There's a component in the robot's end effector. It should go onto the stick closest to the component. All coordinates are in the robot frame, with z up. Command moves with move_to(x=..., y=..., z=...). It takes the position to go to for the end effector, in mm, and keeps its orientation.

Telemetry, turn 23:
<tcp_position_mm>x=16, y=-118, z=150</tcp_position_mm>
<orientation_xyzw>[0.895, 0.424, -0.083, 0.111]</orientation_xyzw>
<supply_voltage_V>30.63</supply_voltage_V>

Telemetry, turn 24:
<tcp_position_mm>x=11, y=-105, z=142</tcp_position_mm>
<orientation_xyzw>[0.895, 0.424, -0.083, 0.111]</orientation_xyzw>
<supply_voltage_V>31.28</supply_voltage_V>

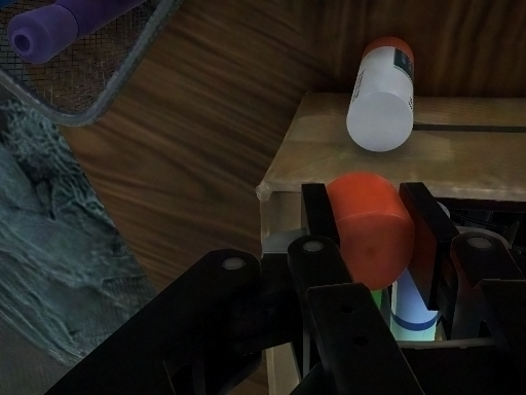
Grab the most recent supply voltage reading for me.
31.28 V
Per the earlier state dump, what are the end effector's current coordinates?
x=11, y=-105, z=142
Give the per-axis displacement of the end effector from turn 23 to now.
x=-5, y=13, z=-8
